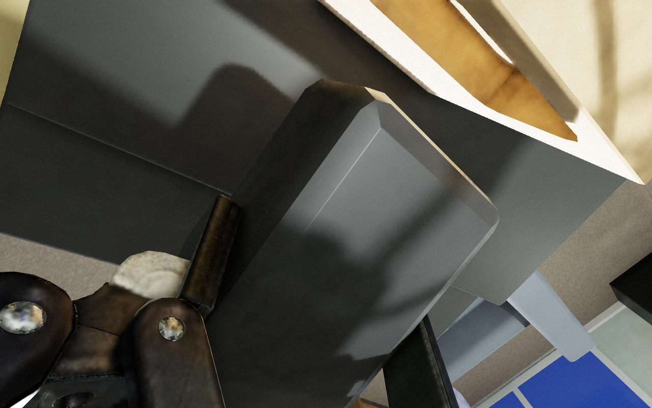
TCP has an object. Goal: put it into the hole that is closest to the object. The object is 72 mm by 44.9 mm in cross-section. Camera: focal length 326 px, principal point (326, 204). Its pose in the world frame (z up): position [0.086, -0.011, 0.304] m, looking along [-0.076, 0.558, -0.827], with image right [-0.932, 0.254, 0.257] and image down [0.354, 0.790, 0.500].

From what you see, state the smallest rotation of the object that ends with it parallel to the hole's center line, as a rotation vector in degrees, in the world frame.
[-6, 7, 7]
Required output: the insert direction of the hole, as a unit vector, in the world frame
[-0.76, -0.65, 0.00]
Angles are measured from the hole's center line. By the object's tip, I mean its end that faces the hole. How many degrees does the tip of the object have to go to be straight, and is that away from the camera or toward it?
11°, toward the camera
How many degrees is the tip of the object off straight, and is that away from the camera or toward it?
11°, away from the camera
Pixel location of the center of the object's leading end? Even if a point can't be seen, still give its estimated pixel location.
(415, 142)
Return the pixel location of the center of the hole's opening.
(469, 66)
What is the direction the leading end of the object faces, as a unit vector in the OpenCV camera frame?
[0.59, -0.80, -0.12]
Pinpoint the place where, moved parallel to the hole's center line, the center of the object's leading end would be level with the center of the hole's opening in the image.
(471, 67)
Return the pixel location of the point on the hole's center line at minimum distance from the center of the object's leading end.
(414, 141)
